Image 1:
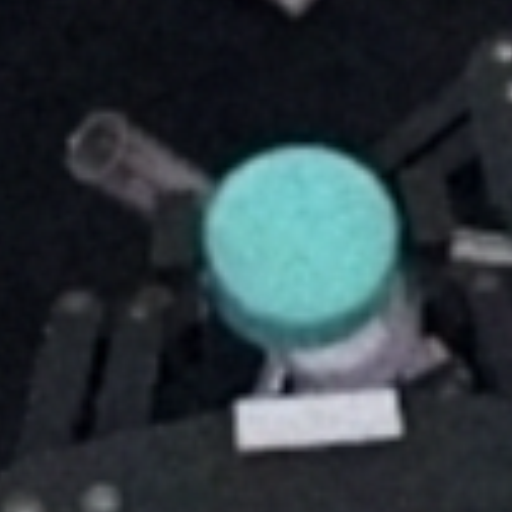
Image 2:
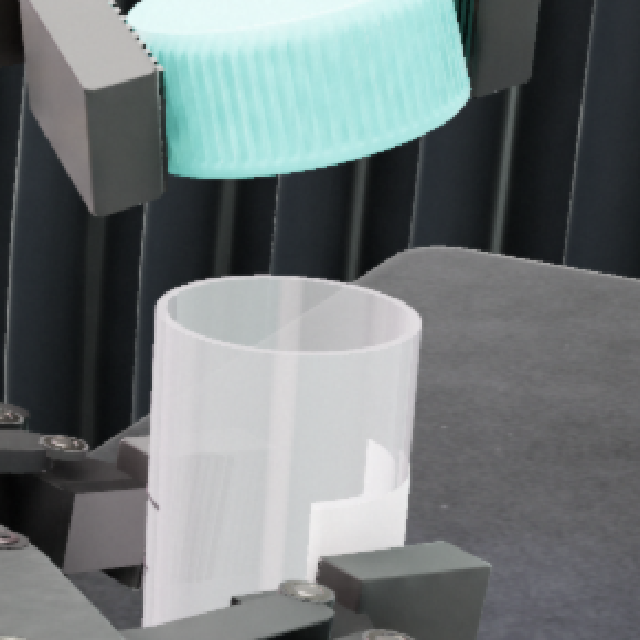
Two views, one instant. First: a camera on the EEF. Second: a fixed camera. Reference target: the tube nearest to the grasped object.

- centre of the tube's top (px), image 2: (289, 312)
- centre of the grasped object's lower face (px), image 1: (300, 260)
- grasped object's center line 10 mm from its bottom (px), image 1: (300, 240)
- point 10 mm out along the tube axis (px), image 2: (294, 220)

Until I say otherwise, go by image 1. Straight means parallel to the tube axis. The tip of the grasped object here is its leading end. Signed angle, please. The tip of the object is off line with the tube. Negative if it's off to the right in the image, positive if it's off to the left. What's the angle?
14°

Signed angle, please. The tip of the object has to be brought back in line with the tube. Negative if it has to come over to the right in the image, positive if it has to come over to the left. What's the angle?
-14°
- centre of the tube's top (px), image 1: (325, 306)
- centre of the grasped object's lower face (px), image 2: (304, 119)
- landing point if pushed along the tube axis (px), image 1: (327, 298)
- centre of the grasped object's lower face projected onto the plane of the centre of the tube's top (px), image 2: (292, 317)
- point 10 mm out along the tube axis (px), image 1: (313, 289)
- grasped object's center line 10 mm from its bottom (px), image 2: (285, 24)

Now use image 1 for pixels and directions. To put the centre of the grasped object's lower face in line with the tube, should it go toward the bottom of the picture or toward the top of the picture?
down

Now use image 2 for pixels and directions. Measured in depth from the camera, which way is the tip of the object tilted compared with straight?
Away from the camera

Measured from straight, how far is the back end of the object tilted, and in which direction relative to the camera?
4°, toward the camera

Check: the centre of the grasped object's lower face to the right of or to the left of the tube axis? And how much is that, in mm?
0.3 mm right
